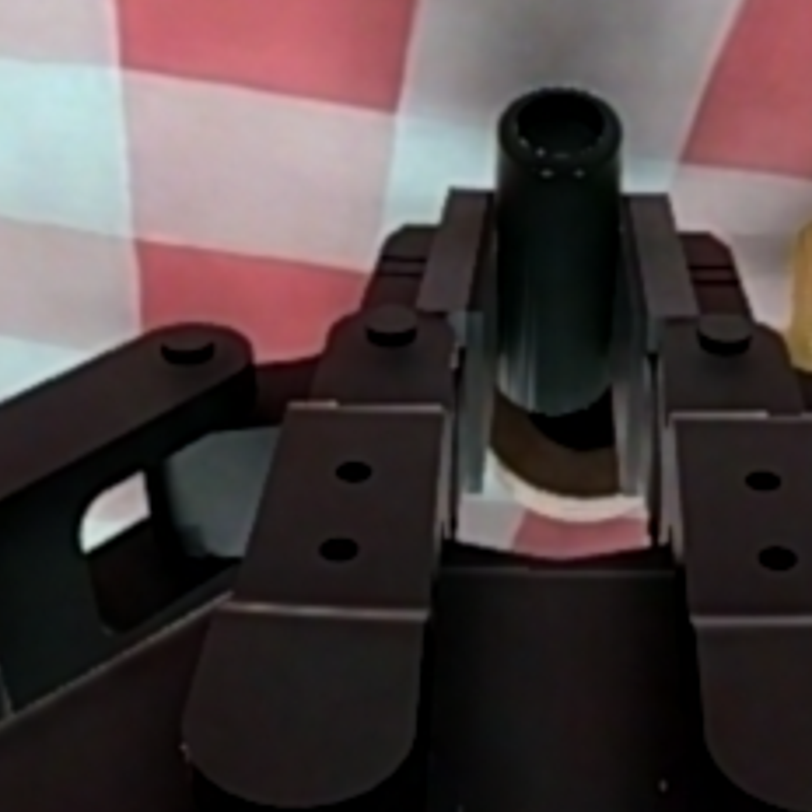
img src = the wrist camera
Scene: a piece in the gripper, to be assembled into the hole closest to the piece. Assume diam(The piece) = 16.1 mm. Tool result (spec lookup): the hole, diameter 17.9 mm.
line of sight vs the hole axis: 15 degrees
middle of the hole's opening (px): (585, 390)
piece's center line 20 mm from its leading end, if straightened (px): (555, 319)

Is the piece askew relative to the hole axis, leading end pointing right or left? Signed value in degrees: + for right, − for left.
0

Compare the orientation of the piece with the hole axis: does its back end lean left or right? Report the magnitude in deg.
0 degrees
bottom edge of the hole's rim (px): (585, 450)
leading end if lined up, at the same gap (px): (589, 361)

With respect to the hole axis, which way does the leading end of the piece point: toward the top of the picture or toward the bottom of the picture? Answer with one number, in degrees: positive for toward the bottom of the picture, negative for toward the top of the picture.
21

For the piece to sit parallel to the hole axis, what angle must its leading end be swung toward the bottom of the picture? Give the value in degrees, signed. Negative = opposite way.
-21
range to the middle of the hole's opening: 18.3 cm
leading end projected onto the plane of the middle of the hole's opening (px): (552, 394)
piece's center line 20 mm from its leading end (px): (556, 267)
